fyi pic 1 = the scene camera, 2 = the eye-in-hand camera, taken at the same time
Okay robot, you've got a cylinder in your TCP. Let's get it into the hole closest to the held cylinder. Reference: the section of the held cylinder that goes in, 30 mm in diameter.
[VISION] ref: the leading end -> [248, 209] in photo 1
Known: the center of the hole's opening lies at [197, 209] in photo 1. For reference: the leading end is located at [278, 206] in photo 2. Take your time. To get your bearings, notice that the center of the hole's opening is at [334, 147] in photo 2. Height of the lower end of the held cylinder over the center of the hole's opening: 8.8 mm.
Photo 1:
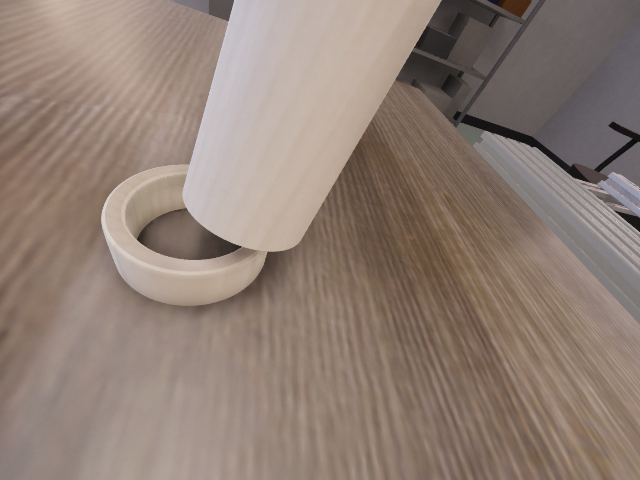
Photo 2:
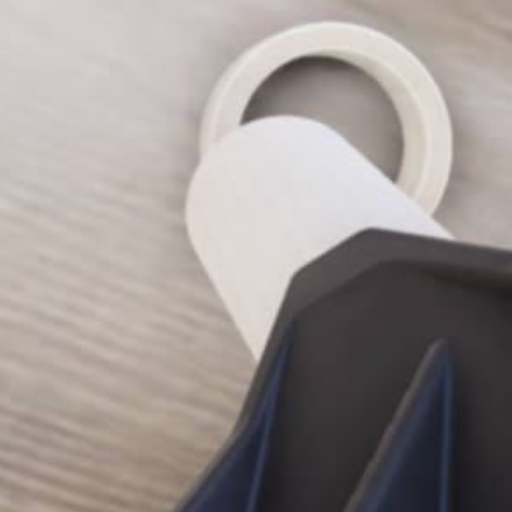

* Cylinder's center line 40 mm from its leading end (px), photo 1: [326, 30]
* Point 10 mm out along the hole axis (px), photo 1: [197, 180]
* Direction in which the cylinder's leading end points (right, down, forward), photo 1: [-0.47, 0.74, 0.48]
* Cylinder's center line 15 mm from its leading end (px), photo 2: [304, 239]
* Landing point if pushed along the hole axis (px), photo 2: [269, 203]
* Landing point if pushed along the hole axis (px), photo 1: [244, 233]
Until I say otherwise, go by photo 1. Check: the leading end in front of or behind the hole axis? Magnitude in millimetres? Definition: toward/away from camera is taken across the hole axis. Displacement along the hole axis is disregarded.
In front, 7 mm
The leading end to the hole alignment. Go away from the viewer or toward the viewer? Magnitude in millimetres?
Away, 7 mm
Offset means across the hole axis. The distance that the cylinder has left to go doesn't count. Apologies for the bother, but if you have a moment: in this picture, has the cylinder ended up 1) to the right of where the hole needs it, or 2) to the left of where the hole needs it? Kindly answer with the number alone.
1
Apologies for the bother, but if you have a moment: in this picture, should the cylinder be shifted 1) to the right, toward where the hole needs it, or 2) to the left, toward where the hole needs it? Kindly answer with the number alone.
2
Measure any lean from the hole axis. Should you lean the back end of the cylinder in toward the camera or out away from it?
toward
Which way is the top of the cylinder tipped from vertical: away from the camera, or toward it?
away
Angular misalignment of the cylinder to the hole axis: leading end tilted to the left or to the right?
Left
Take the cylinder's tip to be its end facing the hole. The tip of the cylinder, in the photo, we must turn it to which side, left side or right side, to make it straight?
right
